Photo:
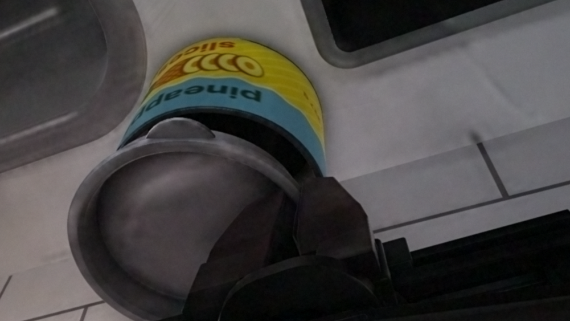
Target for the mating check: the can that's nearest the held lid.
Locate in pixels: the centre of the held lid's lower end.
(198, 223)
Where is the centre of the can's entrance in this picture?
(215, 207)
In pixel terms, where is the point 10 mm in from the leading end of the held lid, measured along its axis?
(193, 246)
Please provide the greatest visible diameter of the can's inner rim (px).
211 px
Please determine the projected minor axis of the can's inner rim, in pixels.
168 px
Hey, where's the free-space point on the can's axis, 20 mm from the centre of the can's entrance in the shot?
(206, 253)
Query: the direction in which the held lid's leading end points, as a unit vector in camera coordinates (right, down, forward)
[0.06, -0.58, 0.81]
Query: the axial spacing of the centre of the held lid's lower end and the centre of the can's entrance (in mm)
9.1 mm
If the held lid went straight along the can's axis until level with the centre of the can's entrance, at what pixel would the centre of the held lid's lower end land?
(202, 203)
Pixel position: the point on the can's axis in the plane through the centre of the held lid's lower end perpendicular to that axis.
(211, 227)
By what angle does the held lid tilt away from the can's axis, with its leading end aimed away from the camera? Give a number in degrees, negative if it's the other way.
0
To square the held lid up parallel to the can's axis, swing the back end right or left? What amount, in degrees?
Left, 2°
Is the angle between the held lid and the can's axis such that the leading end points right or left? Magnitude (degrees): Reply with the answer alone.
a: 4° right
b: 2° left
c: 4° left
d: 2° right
b
